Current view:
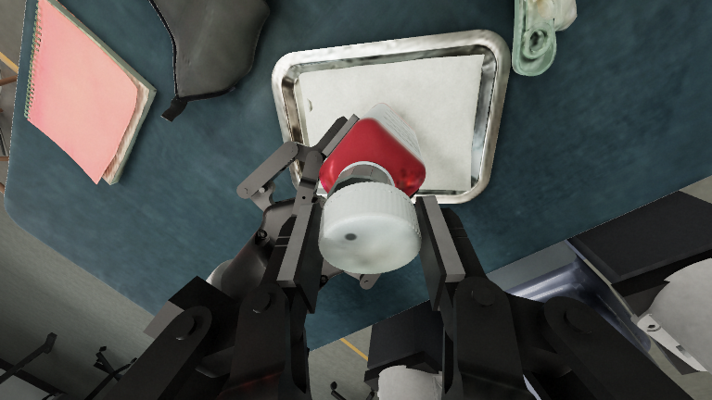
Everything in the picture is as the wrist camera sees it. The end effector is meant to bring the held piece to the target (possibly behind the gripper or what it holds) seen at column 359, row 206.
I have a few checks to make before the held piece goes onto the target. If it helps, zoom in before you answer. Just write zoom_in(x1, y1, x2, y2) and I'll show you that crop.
zoom_in(290, 110, 480, 300)
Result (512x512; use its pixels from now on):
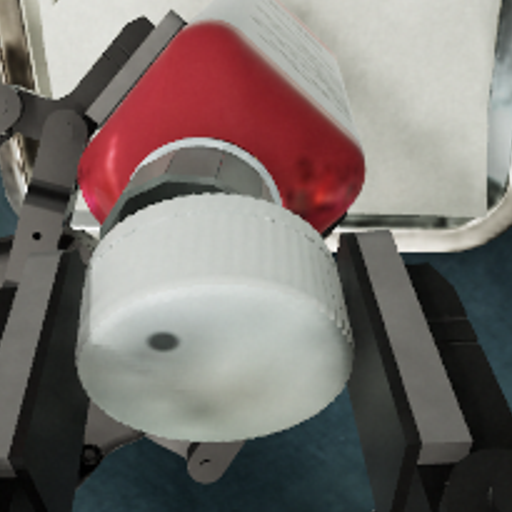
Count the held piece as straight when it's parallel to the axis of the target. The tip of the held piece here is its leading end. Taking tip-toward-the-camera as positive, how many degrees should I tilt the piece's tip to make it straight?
-15 degrees
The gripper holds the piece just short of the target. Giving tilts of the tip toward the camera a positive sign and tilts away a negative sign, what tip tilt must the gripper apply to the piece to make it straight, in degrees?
-15°
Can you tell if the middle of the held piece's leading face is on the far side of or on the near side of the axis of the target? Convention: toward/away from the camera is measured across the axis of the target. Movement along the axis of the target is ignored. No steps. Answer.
Near side
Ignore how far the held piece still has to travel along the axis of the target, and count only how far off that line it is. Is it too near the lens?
Yes
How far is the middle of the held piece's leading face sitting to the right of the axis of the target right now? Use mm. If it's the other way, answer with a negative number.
5.3
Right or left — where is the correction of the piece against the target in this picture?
Left
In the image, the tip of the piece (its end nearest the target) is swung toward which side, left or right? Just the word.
left
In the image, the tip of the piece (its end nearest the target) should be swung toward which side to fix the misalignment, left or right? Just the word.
right
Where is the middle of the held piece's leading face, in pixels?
[210, 286]
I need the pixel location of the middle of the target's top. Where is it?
[186, 260]
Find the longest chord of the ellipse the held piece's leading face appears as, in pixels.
251 px
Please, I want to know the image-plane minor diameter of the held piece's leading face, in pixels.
167 px
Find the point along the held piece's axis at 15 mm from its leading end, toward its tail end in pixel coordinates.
[213, 362]
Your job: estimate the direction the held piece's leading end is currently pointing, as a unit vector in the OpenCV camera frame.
[0.00, -0.70, 0.72]
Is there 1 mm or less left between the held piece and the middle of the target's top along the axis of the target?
No
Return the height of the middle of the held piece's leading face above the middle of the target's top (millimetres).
13.8 mm
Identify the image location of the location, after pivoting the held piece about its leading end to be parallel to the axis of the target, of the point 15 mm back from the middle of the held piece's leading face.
[196, 339]
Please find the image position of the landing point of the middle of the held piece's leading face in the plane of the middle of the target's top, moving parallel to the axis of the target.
[219, 248]
